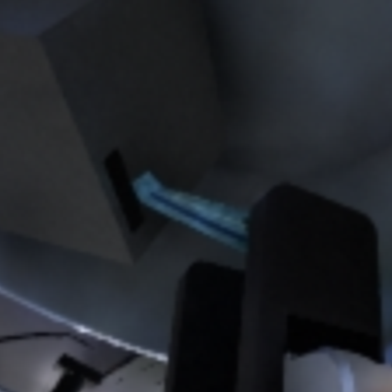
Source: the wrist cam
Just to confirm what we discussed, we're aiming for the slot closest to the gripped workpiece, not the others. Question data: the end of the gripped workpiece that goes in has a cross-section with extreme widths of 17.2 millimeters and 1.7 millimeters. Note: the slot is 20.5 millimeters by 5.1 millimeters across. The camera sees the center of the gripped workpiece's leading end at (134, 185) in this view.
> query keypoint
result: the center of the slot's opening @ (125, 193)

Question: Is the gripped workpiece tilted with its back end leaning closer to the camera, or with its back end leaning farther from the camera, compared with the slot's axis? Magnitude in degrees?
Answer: farther, 1 deg
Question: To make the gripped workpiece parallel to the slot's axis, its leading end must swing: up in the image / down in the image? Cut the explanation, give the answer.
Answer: down
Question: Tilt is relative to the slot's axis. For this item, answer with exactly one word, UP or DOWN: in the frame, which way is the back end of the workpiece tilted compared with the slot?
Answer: DOWN
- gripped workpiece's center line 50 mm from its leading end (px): (353, 279)
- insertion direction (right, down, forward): [-0.92, -0.21, 0.32]
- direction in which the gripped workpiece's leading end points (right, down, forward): [-0.88, -0.37, 0.30]
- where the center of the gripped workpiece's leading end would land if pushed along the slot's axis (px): (123, 182)
